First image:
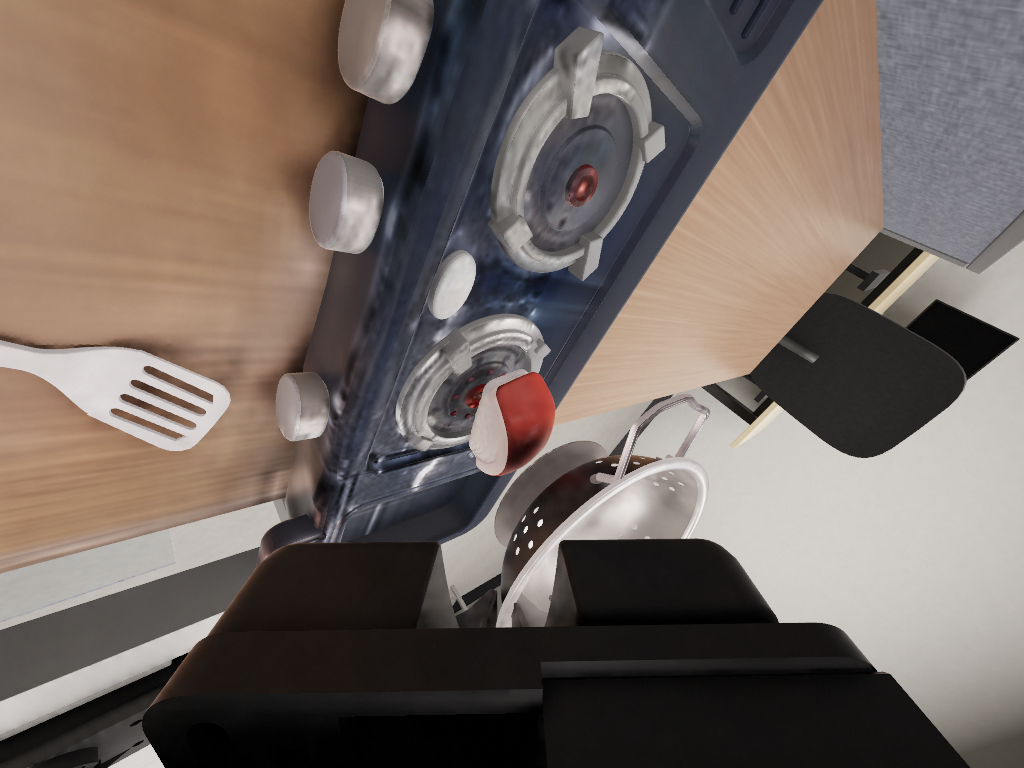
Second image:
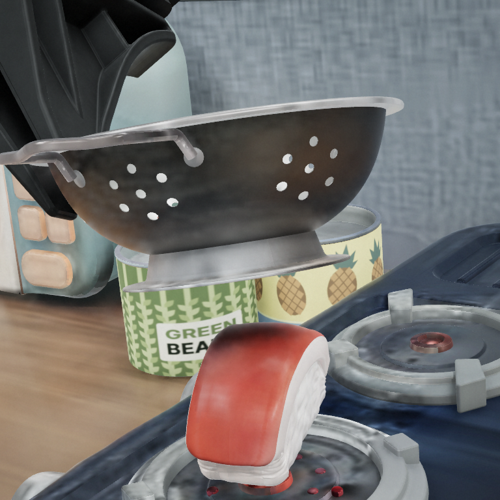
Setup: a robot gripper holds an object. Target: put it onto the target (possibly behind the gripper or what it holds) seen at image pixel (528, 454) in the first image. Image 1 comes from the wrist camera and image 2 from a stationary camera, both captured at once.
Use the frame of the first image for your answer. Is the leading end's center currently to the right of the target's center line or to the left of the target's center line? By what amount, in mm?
Left, 3.1 mm

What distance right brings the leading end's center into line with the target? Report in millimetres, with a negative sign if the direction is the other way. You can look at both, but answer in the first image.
3.1

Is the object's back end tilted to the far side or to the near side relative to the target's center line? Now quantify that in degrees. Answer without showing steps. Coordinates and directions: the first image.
Near side, 16 deg

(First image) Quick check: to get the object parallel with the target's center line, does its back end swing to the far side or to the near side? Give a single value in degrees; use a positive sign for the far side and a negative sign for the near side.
16

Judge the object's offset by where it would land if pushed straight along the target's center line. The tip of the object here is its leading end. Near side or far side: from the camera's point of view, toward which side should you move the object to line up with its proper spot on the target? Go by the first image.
Near side

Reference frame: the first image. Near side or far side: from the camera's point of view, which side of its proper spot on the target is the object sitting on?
Far side
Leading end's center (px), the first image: (554, 496)
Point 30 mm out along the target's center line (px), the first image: (572, 507)
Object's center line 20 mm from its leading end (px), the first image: (583, 530)
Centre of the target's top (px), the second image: (249, 335)
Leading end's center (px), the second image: (237, 275)
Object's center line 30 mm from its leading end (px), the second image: (220, 162)
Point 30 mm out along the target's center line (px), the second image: (238, 231)
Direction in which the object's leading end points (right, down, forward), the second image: [0.15, 0.99, 0.03]
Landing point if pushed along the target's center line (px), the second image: (244, 345)
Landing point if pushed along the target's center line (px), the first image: (526, 462)
